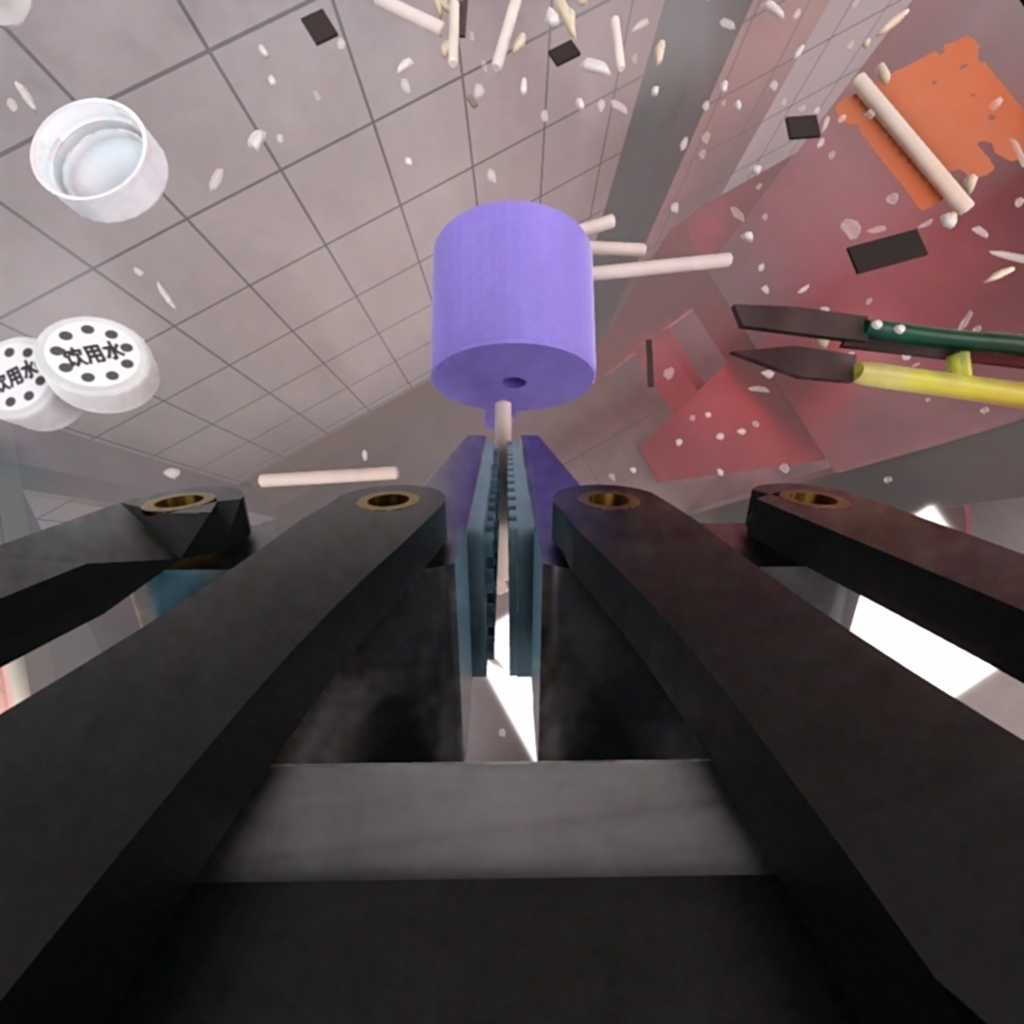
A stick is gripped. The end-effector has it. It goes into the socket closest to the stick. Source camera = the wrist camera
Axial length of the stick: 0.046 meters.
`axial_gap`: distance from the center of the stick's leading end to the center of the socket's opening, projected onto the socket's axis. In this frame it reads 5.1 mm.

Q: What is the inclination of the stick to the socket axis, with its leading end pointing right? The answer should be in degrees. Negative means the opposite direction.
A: 0
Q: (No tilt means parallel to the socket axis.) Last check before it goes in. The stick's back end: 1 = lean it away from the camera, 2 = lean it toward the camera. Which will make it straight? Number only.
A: 2
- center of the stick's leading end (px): (503, 401)
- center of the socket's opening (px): (513, 382)
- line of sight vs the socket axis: 66°
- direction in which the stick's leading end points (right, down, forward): [-0.01, -1.00, 0.04]
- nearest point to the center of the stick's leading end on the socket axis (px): (513, 401)
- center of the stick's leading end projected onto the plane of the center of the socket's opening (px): (503, 382)
